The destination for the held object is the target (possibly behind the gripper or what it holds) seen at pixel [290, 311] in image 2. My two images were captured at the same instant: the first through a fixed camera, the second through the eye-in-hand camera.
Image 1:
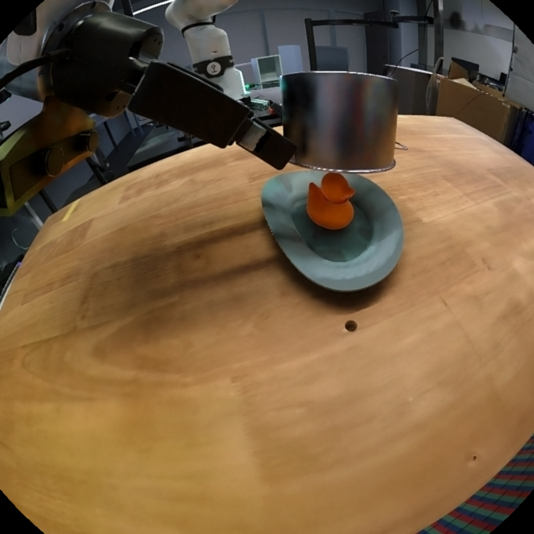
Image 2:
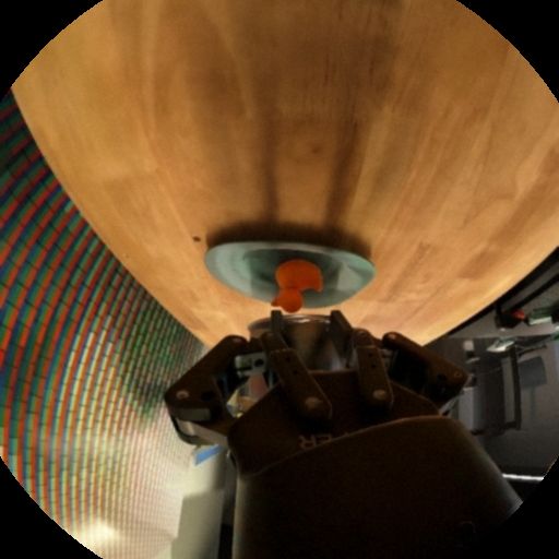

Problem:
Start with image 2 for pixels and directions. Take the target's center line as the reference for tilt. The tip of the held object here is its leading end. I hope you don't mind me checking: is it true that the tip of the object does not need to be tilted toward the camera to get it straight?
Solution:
Yes
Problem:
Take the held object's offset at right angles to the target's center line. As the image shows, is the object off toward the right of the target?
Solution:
Yes
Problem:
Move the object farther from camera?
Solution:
No
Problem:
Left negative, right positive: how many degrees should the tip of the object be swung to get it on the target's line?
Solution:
6.8°
